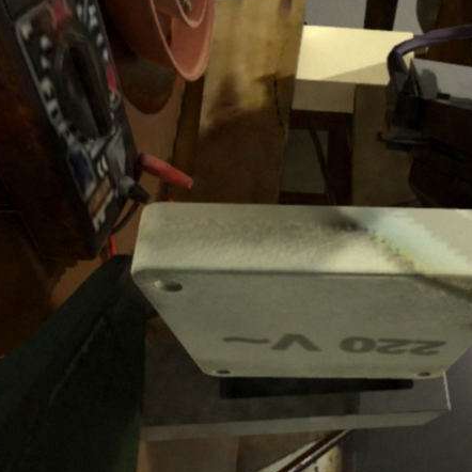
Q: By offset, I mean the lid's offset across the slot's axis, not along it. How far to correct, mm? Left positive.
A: 2.0 mm

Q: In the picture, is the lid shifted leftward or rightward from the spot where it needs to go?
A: It's shifted rightward.

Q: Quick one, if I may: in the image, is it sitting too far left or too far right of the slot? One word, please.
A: right

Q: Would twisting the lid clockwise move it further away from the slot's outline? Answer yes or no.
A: Yes

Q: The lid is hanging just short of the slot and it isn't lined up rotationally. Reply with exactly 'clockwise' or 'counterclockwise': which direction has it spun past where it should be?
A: clockwise

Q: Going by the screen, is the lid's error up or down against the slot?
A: The error is down on the screen.

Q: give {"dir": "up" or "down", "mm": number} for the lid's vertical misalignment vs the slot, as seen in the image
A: {"dir": "down", "mm": 3.3}

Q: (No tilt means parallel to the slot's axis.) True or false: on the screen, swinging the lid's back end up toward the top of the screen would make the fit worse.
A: True
